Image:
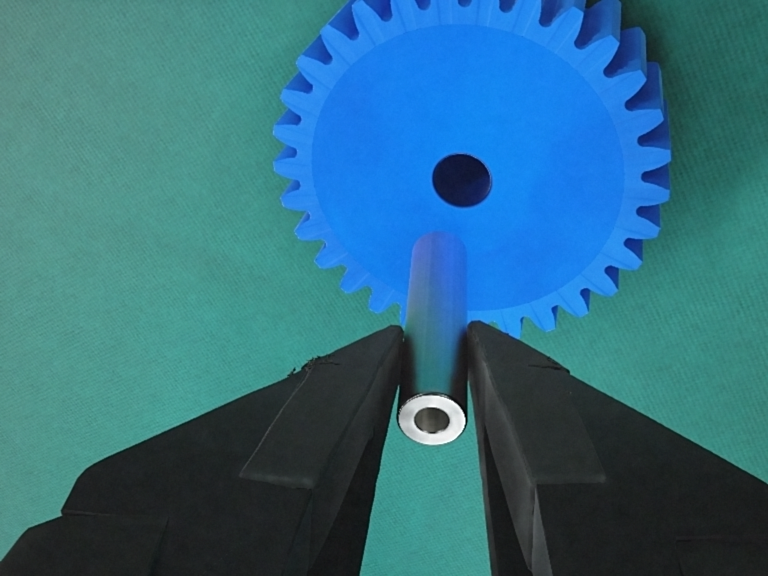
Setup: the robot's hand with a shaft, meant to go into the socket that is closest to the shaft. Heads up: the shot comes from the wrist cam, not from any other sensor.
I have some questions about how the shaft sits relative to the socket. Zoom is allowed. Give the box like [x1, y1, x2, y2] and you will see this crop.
[260, 30, 600, 370]
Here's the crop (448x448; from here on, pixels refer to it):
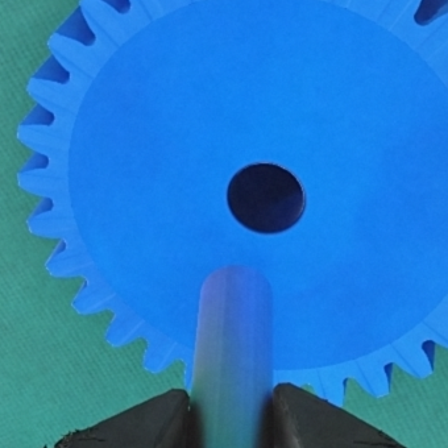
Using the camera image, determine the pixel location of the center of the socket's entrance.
(266, 199)
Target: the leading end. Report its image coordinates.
(236, 295)
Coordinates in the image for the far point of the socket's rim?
(255, 230)
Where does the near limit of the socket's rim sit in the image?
(277, 166)
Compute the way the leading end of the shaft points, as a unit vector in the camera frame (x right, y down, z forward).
[0.08, -0.56, 0.82]
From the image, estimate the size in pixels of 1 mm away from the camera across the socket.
4.8
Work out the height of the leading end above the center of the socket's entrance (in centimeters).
2.95
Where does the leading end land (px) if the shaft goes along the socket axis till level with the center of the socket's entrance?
(264, 214)
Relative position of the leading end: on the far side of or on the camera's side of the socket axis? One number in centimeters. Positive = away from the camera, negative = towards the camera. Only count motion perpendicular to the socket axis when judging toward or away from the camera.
0.31
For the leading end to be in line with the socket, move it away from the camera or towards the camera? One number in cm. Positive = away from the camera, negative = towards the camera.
-0.31
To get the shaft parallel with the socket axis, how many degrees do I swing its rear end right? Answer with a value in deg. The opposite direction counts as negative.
-8.7
